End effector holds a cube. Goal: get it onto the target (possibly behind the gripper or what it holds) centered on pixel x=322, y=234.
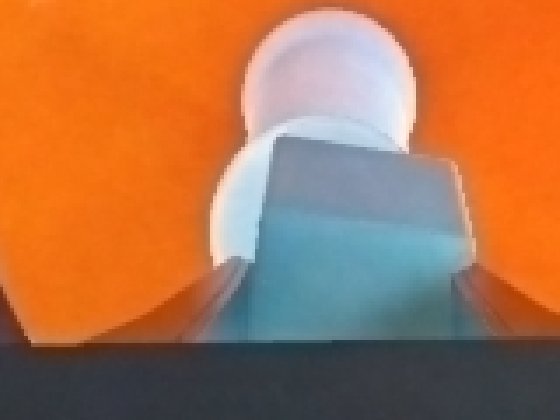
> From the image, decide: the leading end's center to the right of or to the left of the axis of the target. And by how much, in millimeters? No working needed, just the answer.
Right, 4 mm
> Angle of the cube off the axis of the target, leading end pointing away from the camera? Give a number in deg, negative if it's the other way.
1
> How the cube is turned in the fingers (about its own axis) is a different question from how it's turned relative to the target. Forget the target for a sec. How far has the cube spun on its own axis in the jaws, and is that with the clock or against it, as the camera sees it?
9 degrees with the clock
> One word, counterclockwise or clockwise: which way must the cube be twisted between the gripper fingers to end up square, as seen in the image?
counterclockwise
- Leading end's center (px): [353, 236]
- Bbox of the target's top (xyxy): [210, 117, 436, 351]
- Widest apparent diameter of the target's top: 236 px
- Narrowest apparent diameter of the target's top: 226 px
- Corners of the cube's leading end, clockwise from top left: [274, 129], [458, 157], [433, 346], [246, 316]
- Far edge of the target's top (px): [320, 353]
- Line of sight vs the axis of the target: 25°
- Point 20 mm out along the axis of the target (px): [319, 319]
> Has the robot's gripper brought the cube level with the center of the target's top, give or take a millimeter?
Yes
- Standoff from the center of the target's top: 1 mm
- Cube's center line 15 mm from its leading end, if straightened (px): [353, 299]
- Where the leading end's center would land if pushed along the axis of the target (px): [353, 234]
